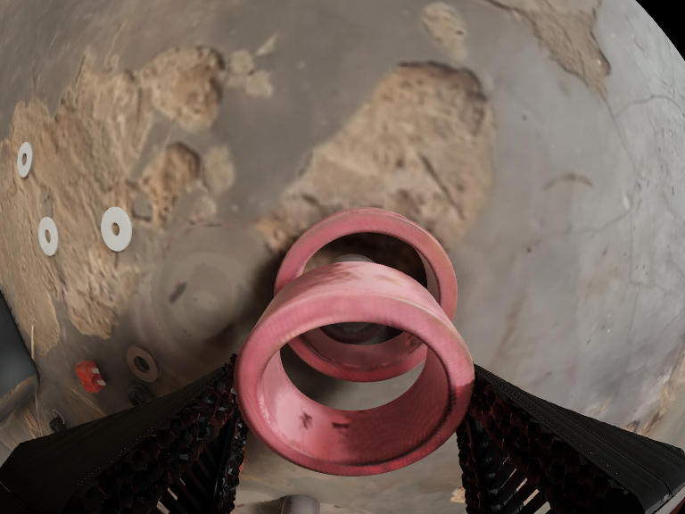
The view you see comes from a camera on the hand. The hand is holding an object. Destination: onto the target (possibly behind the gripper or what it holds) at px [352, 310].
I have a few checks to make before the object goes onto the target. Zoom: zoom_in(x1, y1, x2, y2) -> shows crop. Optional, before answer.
zoom_in(250, 230, 500, 480)
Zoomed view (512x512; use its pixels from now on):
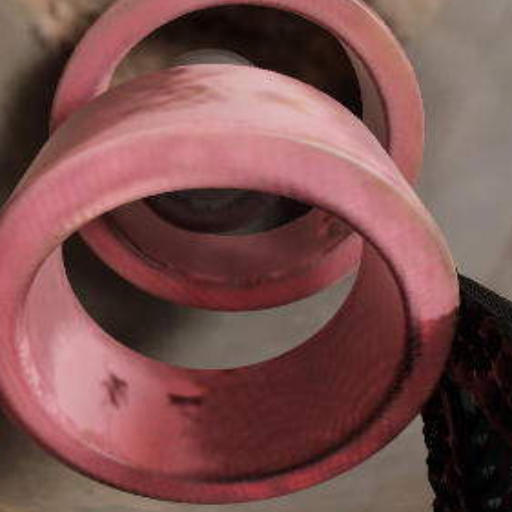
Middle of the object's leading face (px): (212, 255)
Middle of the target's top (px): (210, 164)
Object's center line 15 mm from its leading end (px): (212, 305)
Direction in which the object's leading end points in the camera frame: [0.03, -0.23, 0.97]
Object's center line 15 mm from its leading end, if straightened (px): (212, 304)
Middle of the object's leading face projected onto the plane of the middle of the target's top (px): (211, 247)
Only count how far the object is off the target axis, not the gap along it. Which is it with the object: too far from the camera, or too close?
Too far from the camera, 16 mm.
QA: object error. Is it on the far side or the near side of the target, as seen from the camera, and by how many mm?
Far side, 16 mm
